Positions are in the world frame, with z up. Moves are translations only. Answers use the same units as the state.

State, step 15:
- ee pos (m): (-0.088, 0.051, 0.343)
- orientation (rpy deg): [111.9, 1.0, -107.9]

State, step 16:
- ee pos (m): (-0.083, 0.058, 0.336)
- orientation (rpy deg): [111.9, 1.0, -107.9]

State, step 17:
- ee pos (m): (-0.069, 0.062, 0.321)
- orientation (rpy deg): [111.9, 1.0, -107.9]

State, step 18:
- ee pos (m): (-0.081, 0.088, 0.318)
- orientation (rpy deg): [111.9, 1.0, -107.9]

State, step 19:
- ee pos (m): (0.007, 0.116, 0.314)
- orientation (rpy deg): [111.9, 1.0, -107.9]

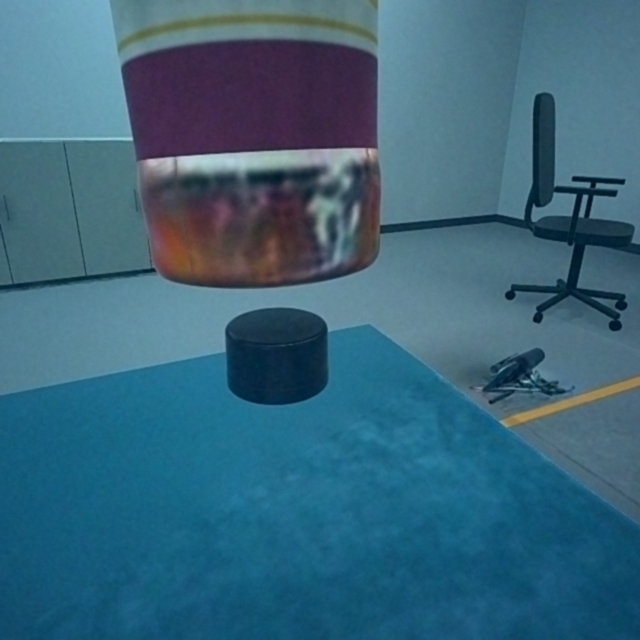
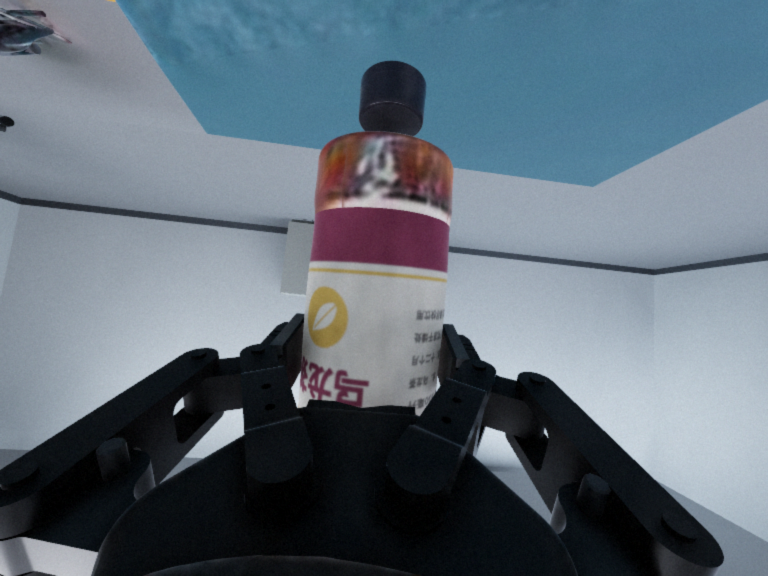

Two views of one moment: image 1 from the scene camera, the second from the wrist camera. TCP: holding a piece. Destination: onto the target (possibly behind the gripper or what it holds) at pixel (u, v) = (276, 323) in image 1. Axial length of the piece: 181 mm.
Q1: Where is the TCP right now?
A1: (0.007, 0.116, 0.314)
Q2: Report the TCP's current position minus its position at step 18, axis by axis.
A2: (0.088, 0.028, -0.004)
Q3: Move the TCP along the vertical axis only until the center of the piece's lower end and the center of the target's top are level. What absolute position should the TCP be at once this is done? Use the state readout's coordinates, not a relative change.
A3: (0.007, 0.116, 0.299)
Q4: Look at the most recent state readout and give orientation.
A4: [111.9, 1.0, -107.9]
